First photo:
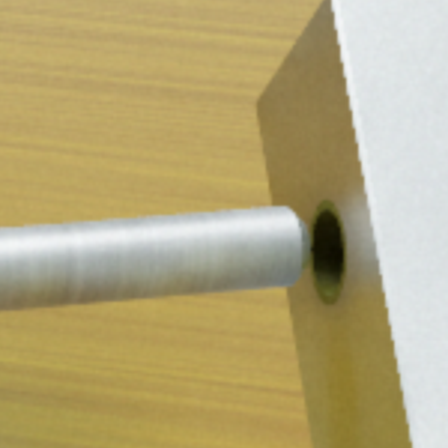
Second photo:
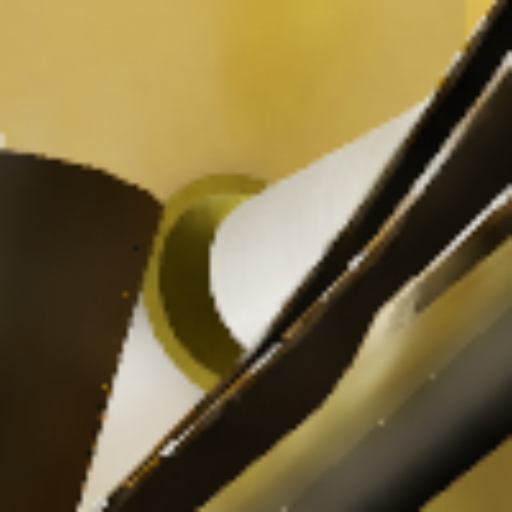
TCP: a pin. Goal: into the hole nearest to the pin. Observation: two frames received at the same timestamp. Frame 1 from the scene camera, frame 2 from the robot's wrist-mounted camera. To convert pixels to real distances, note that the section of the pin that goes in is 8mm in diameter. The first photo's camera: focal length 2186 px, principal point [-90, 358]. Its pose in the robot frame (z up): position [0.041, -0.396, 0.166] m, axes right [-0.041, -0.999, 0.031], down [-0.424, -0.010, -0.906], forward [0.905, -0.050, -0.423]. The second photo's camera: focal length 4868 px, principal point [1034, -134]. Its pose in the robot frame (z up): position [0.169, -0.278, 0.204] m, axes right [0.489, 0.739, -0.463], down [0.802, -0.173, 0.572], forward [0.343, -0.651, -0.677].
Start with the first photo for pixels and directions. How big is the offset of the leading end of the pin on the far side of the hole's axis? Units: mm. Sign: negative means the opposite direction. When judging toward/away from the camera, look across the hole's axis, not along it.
0
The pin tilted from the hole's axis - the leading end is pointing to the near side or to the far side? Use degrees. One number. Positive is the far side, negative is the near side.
3
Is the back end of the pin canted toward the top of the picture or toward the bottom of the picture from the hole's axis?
Down
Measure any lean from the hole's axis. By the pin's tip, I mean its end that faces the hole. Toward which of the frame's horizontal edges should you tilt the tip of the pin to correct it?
Toward the bottom edge
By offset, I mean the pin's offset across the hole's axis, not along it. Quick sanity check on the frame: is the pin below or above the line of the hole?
Above
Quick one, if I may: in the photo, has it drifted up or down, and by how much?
Up, 1 mm
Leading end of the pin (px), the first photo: [300, 245]
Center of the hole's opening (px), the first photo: [327, 252]
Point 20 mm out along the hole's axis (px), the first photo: [133, 260]
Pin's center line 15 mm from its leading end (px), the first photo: [157, 257]
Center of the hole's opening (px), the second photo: [242, 288]
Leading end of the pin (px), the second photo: [271, 290]
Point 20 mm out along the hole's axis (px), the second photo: [509, 183]
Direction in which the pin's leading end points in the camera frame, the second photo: [-0.64, 0.34, 0.69]
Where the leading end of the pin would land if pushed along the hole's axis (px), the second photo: [236, 304]
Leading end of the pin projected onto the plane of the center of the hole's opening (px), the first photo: [327, 244]
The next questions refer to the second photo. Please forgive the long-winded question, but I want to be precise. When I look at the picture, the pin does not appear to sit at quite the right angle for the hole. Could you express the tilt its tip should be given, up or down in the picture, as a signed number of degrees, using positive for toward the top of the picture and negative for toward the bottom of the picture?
+4°
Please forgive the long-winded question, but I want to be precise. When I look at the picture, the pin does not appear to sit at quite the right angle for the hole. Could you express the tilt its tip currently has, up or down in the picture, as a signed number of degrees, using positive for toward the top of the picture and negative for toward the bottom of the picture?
-4°
